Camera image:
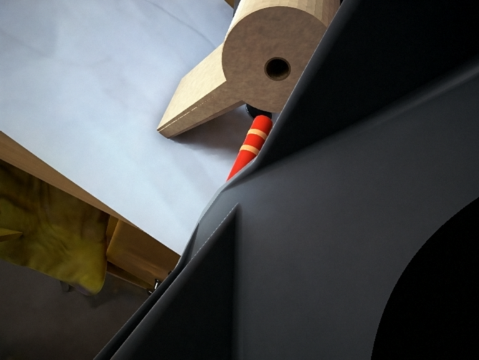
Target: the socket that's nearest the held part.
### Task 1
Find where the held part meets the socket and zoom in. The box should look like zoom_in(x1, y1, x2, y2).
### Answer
zoom_in(150, 0, 320, 170)
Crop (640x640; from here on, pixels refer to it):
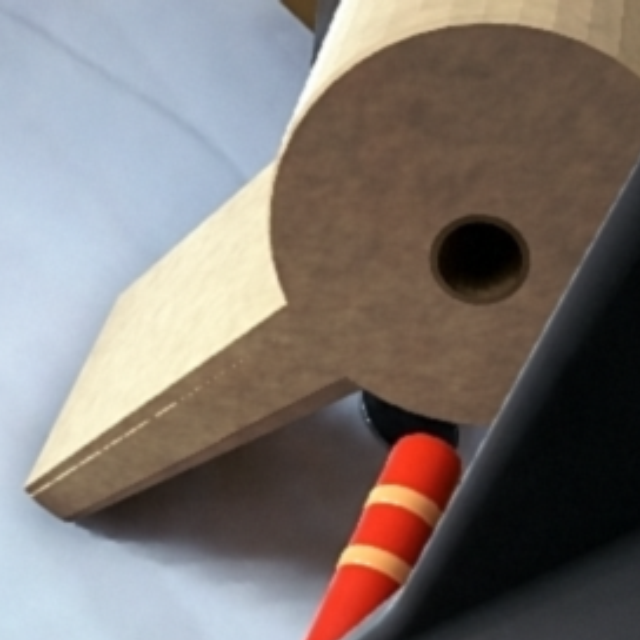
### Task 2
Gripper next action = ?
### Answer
Swing the held part's tail end 11 deg to the right and 12 deg toward the viewer, pivoting on its leading end. Shift the held part 0.0008 m to the right and 0.0053 m toward the viewer. Then guide it straight in.
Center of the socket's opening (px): [479, 261]
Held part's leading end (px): [432, 451]
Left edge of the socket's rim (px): [437, 254]
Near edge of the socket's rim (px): [487, 222]
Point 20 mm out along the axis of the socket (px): [453, 391]
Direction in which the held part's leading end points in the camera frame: [0.39, -0.87, 0.30]
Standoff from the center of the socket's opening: 0.0229 m
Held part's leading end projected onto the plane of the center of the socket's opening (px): [463, 302]
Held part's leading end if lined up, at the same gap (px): [448, 412]
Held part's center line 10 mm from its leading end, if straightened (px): [416, 528]
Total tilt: 16 deg
